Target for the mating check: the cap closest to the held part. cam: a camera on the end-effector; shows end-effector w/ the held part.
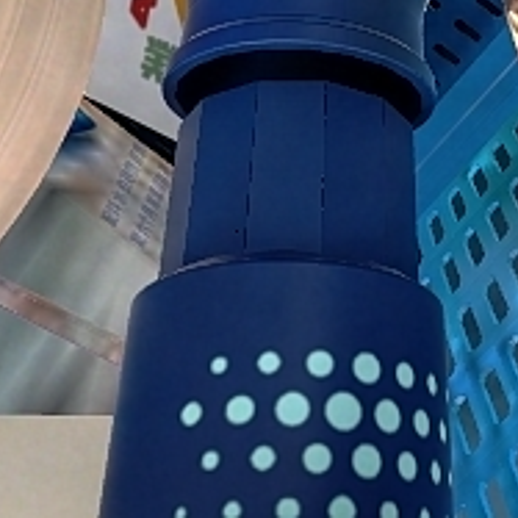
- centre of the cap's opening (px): [300, 103]
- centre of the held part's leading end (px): [298, 139]
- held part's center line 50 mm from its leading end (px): [283, 446]
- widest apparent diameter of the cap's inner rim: 247 px
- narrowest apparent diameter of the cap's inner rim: 98 px
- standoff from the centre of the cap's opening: 4.7 mm
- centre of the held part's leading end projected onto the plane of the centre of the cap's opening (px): [300, 115]
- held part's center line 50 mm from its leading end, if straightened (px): [278, 451]
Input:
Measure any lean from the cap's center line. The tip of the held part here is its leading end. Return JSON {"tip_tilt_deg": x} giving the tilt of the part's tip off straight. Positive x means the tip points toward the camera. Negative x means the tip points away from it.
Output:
{"tip_tilt_deg": -7}
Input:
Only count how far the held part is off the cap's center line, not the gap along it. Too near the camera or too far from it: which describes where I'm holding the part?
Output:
Too far from it.
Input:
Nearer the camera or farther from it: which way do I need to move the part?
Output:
Nearer the camera.
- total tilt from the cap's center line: 7°
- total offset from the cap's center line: 5.2 mm
